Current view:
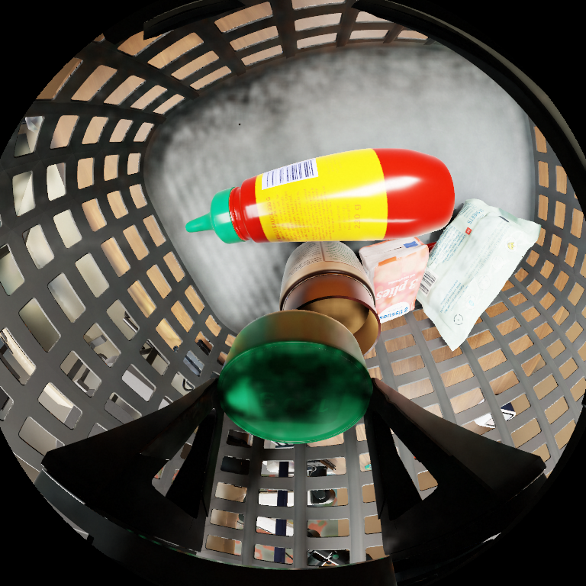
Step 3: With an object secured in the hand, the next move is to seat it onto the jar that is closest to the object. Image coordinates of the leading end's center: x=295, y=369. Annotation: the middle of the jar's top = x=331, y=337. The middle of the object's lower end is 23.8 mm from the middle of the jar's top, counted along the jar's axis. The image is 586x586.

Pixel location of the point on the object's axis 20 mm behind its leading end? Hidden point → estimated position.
x=294, y=398

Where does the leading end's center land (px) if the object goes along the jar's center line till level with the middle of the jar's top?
x=296, y=336

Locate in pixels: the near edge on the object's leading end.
x=288, y=309

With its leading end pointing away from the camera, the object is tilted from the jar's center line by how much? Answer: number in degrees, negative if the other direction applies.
12

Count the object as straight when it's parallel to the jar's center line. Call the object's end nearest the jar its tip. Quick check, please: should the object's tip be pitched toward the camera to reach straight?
Yes

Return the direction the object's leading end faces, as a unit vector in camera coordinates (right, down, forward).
[0.02, -0.36, 0.93]

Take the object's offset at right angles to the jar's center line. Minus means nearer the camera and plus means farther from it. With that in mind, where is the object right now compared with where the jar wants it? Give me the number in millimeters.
-2.0 mm

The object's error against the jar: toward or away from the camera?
Toward

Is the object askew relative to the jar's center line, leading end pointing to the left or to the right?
left

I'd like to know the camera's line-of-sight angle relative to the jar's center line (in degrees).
45°

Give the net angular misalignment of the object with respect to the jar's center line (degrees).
12°
